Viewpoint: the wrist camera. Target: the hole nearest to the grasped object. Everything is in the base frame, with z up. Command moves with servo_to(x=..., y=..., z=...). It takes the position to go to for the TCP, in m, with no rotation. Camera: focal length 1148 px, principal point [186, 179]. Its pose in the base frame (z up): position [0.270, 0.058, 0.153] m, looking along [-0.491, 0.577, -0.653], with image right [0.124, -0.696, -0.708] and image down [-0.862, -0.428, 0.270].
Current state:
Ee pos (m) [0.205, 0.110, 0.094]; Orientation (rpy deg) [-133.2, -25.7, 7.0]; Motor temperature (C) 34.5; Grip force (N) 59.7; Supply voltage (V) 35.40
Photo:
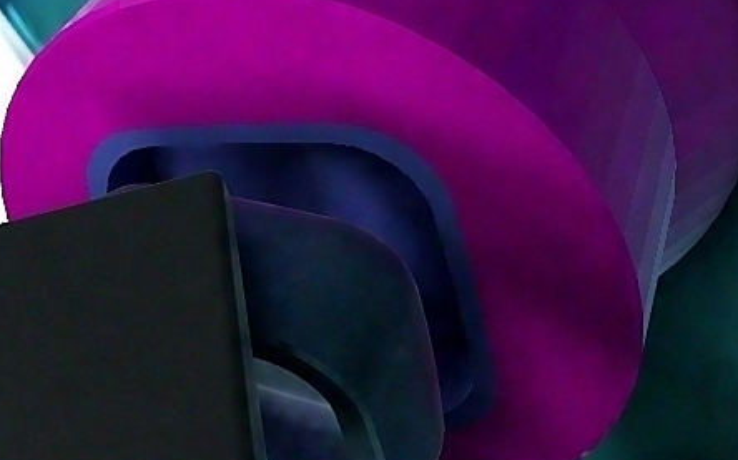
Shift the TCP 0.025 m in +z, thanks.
servo_to(x=0.205, y=0.110, z=0.119)
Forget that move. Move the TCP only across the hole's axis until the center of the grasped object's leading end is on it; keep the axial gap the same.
servo_to(x=0.200, y=0.112, z=0.094)
